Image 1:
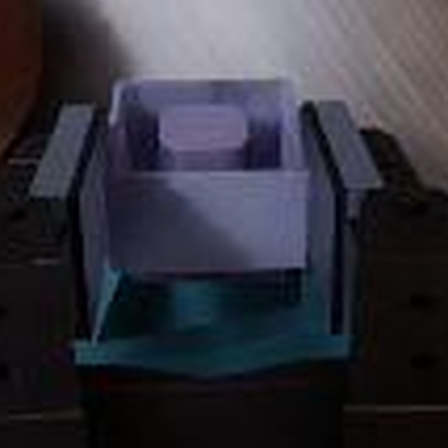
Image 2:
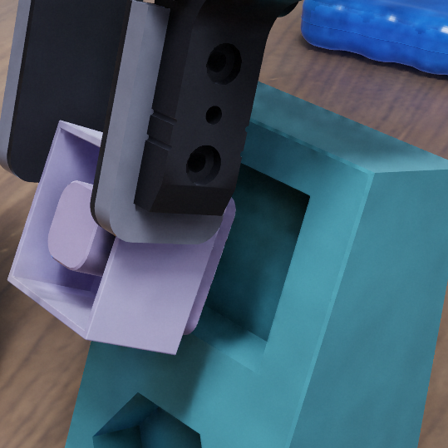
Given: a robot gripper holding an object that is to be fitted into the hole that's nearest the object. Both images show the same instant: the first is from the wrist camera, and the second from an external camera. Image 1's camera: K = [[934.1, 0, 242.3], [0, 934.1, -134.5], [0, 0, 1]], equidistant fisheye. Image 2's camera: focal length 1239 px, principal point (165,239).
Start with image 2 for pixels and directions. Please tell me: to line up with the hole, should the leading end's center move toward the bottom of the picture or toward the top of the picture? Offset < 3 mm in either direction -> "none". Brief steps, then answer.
Leading end at (178,249), hole at (213,248)
Gap along the axis ≈ 7.3 mm
Pushed straight in, it lands at (203,246)
Its miss has a component of 3.4 px toward the top of the picture
Scale that way ≈ 5.24 px/mm
Offset = 3.4 / 5.24 = 0.6 mm
=> none

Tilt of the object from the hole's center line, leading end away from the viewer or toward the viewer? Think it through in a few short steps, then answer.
If it were straight, the object would be seen about 43° from end-on
It's seen about 54° from end-on
Its back end leans 54 - 43 = 11° away from the viewer, so its leading end points toward the viewer
=> Toward

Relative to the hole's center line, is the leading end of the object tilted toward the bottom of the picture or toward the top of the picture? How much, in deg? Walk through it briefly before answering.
Leading end at (178,249)
20 mm back along its center line: (89,228)
If it were straight, that would be at (101,257)
The difference has a component of 30.3 px toward the top of the picture
At about 5.66 px/mm, that's 30.3 / 5.66 = 5.4 mm
Its back end leans asin(5.4 / 20) = 16° that way, so its leading end points toward the bottom of the picture
=> 16° down

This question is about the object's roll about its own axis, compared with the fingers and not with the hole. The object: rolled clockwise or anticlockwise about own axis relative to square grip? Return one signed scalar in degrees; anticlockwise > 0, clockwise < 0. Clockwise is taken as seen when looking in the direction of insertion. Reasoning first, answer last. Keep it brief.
Across its leading end, its midline runs from (155,315) to (201,182)
Square in the fingers, that would run from (155,315) to (201,182)
So it's rolled about 0°
=> 0

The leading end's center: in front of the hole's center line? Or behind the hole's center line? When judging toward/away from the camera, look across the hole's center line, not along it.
Behind

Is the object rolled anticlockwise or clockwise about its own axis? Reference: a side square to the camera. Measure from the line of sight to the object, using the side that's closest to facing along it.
Clockwise

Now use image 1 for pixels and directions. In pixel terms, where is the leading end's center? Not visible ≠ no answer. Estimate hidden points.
(207,236)

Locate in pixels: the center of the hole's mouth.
(206,273)

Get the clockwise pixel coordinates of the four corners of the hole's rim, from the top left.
(130,246), (301,210), (301,305), (95,343)

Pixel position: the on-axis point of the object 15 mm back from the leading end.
(205,167)

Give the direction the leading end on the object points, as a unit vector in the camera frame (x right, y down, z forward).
[0.01, 0.97, 0.25]

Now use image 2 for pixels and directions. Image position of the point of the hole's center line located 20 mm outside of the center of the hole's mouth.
(140,256)

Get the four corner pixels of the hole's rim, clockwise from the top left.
(170,129), (310,195), (257,373), (128,295)

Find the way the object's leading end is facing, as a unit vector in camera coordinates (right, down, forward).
[0.79, 0.19, 0.58]

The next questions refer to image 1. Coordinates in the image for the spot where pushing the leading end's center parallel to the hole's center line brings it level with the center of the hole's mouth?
(219,269)
